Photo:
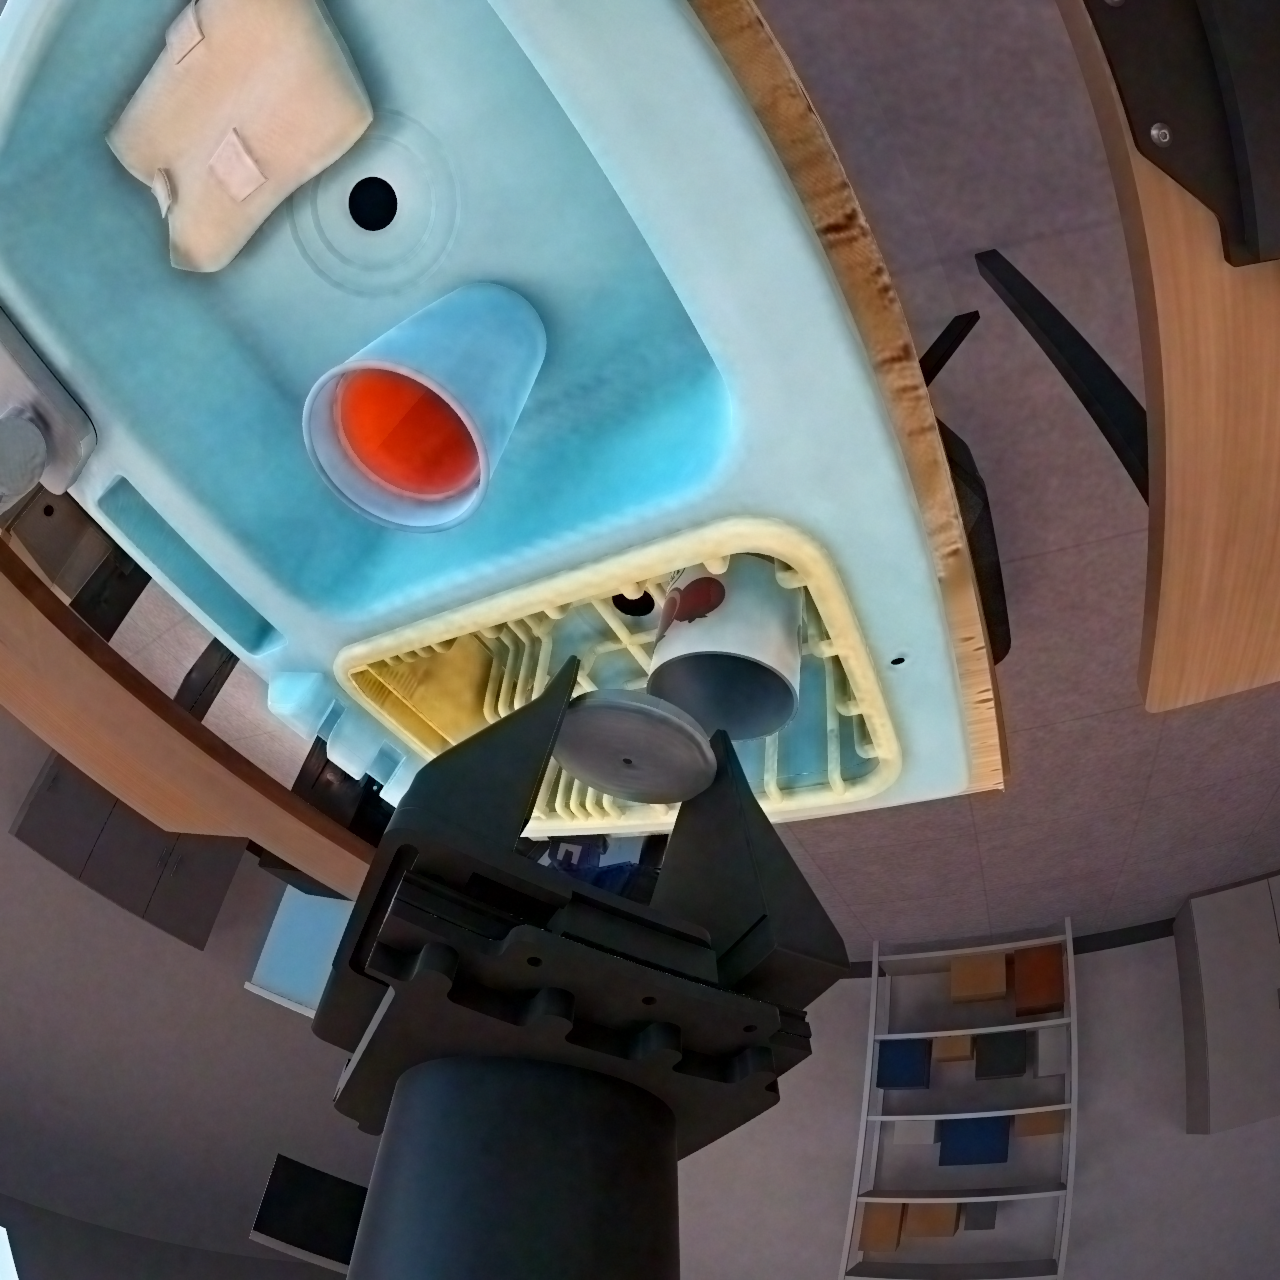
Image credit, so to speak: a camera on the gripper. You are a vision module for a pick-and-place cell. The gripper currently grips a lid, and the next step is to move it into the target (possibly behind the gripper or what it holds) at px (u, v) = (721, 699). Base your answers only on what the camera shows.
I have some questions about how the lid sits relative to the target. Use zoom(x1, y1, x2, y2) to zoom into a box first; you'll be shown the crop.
zoom(380, 420, 840, 880)
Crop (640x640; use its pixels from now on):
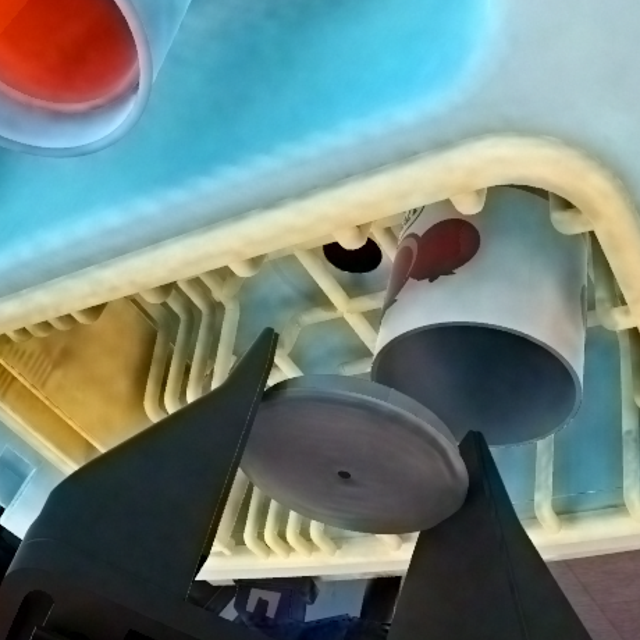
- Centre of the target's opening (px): (475,389)
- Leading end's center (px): (354,442)
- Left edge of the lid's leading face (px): (252,418)
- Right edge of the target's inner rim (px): (574,405)
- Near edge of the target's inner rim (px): (490,325)
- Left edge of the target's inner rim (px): (375,372)
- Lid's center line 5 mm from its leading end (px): (348,463)
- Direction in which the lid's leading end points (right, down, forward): [0.23, -0.71, 0.66]
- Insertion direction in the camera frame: [0.17, -0.75, 0.64]
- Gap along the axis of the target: 1.95 cm
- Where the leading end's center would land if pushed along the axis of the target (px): (371,362)

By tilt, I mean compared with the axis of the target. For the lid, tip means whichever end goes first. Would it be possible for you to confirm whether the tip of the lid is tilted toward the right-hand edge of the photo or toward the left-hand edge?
It is tilted toward the right-hand edge.

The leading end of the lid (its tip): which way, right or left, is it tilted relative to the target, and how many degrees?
Right, 3°

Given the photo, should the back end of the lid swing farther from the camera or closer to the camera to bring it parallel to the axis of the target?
Farther

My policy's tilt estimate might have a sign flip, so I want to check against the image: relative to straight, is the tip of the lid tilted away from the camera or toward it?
The tip is tilted away from the camera.

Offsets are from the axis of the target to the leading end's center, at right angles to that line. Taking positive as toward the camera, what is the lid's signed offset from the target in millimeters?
+3.2 mm

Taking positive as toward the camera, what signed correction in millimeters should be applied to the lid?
-3.2 mm

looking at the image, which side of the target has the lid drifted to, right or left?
left

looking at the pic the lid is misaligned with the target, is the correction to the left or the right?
to the right
